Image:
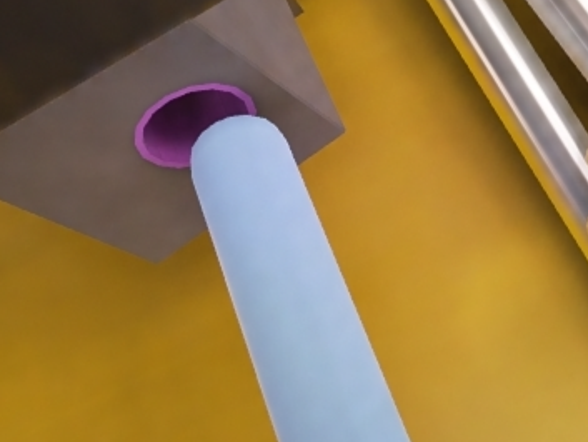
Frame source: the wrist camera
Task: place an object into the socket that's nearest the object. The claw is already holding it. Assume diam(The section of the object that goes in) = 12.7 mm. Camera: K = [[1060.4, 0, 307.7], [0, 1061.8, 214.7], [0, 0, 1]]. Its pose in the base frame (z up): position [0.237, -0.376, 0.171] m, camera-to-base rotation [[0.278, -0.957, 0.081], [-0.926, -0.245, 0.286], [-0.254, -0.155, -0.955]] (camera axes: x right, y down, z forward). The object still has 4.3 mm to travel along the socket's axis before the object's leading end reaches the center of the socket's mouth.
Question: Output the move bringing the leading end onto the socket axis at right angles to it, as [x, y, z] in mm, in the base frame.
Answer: [-2.1, 2.9, 1.2]
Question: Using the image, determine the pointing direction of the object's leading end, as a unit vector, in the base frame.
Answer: [0.69, 0.63, -0.35]
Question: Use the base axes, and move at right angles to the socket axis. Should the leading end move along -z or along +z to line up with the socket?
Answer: +z
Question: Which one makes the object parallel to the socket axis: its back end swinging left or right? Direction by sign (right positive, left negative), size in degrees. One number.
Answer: +1
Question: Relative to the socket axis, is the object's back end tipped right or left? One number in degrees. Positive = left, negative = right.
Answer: +1
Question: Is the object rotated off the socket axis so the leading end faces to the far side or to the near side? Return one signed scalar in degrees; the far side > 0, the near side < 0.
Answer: +4
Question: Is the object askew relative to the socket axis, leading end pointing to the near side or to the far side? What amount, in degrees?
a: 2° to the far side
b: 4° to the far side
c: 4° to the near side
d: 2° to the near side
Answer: b
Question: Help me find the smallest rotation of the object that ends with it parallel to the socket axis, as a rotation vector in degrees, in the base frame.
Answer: [2, -3, 0]
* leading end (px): (234, 144)
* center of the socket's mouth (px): (196, 127)
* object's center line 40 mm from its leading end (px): (336, 421)
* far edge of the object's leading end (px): (243, 171)
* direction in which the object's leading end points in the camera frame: [-0.31, -0.76, 0.57]
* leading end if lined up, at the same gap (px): (205, 152)
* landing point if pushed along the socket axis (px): (224, 118)
